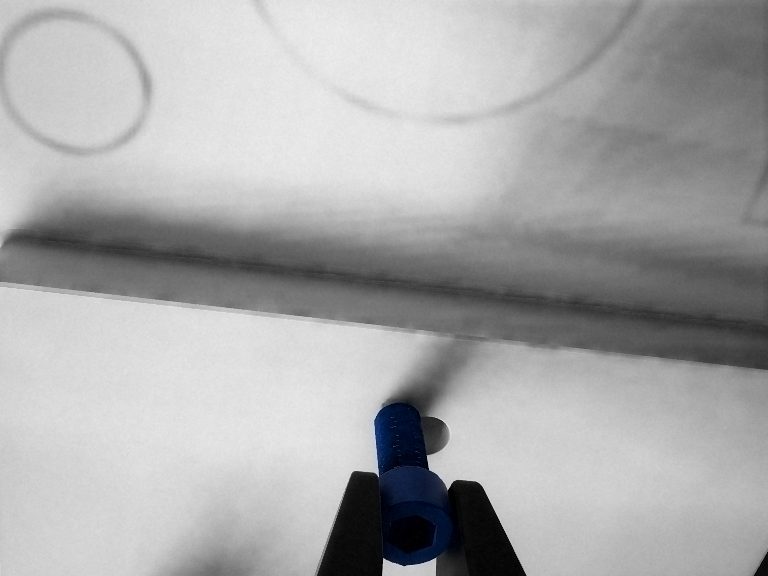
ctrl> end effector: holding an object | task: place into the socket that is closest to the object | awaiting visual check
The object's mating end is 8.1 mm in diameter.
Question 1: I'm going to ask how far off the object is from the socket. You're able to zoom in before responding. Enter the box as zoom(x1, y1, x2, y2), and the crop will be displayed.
zoom(280, 306, 550, 576)
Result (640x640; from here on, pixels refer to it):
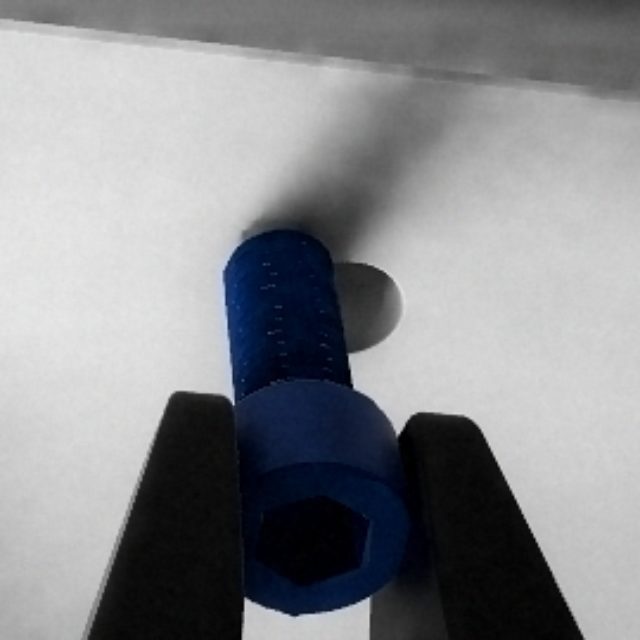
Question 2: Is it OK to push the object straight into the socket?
No. Tilt the object's back end 5° to the far side, pivoting on its leading end. Move the object 4 mm right and 5 mm to the far side. Then push it straight in.
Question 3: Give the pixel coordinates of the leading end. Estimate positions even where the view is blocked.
(278, 270)
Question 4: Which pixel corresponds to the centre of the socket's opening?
(342, 309)
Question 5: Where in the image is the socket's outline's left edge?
(282, 316)
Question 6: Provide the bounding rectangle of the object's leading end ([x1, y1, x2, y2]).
[222, 223, 333, 315]
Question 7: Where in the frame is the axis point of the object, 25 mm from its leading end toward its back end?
(307, 504)
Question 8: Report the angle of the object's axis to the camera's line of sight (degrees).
36°
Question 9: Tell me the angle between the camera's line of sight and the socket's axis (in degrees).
42°
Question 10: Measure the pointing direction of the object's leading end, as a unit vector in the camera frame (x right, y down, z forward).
[-0.06, -0.46, 0.88]
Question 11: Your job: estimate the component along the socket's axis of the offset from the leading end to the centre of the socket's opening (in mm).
1 mm
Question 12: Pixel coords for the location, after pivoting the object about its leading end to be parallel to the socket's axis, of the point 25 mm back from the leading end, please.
(303, 530)
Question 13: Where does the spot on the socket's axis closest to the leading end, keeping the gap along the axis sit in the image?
(343, 314)
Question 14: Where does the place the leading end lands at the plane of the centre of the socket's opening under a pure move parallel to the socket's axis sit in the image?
(277, 265)
